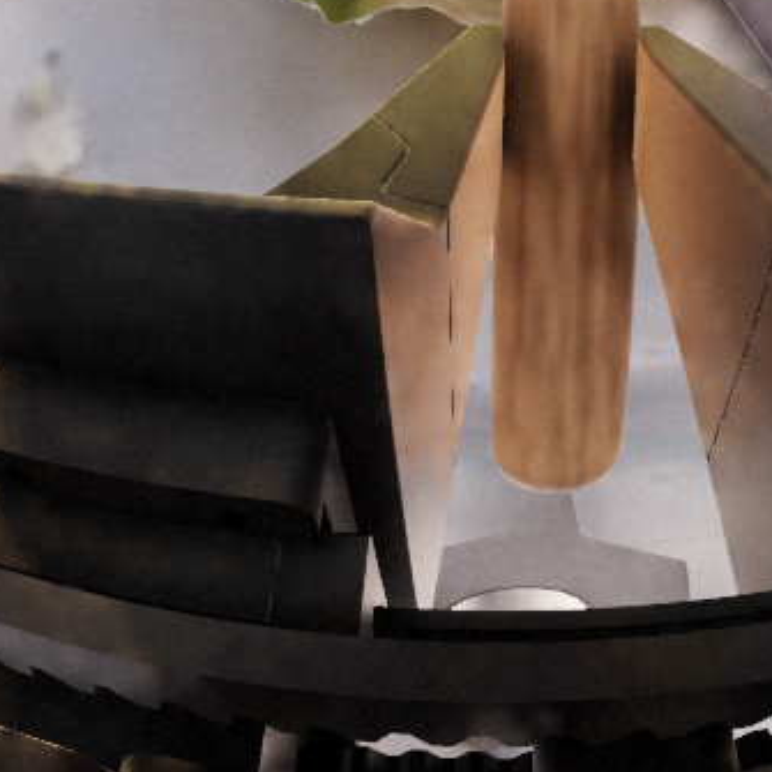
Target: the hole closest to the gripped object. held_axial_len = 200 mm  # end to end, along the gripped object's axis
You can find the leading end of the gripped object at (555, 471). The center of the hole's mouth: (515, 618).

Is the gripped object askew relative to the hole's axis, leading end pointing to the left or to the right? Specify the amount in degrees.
4.7° left
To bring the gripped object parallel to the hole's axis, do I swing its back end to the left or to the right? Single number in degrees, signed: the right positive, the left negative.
-4.7
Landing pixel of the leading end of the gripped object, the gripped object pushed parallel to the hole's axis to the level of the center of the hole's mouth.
(564, 581)
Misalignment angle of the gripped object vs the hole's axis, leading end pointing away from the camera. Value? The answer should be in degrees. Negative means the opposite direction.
14.7
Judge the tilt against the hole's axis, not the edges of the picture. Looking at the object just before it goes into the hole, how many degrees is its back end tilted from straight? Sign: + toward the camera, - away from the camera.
+14.7°
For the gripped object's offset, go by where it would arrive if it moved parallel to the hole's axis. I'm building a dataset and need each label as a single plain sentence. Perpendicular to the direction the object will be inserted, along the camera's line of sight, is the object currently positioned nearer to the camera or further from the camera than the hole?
It is positioned further from the camera.
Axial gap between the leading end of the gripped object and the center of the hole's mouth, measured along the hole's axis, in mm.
23.7 mm
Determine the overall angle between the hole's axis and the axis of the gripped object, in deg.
15.4
